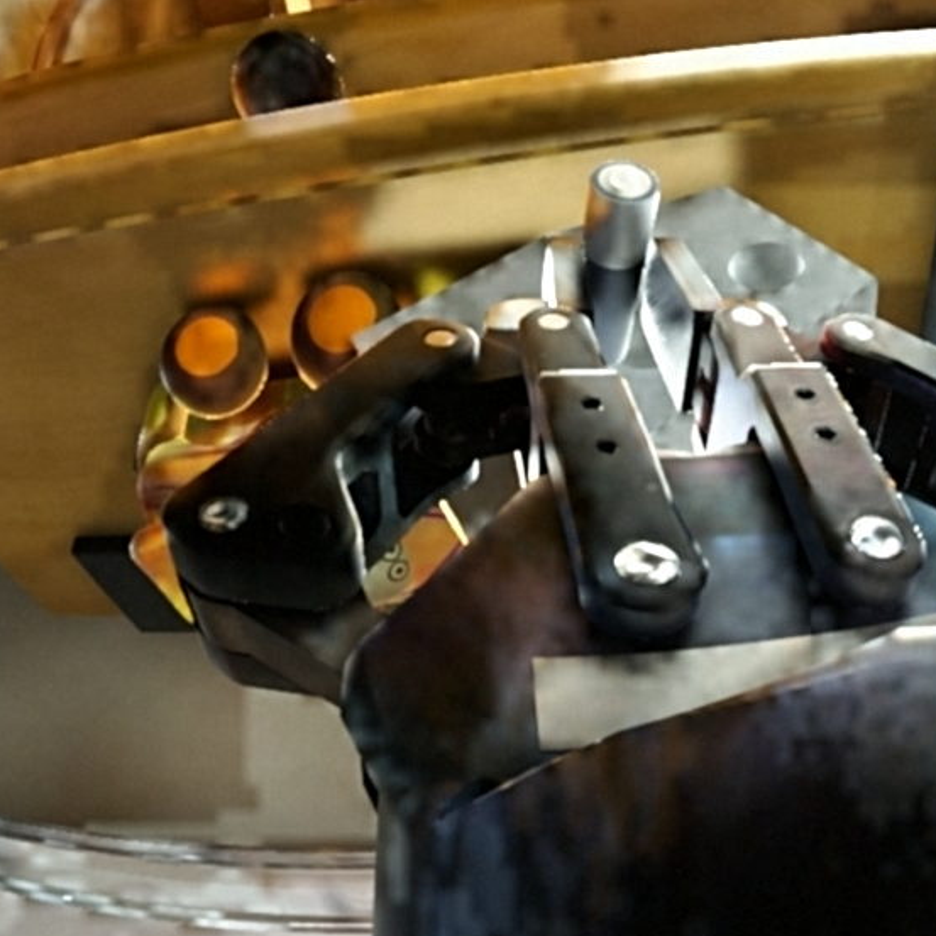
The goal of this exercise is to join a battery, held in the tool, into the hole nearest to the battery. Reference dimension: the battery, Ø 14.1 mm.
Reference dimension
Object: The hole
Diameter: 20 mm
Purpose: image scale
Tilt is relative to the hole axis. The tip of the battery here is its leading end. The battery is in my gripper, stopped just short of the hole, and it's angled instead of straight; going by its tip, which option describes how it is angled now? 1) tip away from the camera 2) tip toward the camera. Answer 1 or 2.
1

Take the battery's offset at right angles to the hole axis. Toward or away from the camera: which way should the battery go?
Away from the camera

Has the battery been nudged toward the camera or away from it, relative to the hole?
Toward it

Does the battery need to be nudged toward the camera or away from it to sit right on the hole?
Away from it

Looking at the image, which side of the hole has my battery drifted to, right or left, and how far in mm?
Left, 12.3 mm

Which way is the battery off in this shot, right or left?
It's off to the left.

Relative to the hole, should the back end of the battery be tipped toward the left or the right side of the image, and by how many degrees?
Toward the left side, 16 degrees

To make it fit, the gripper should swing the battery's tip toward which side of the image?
Right
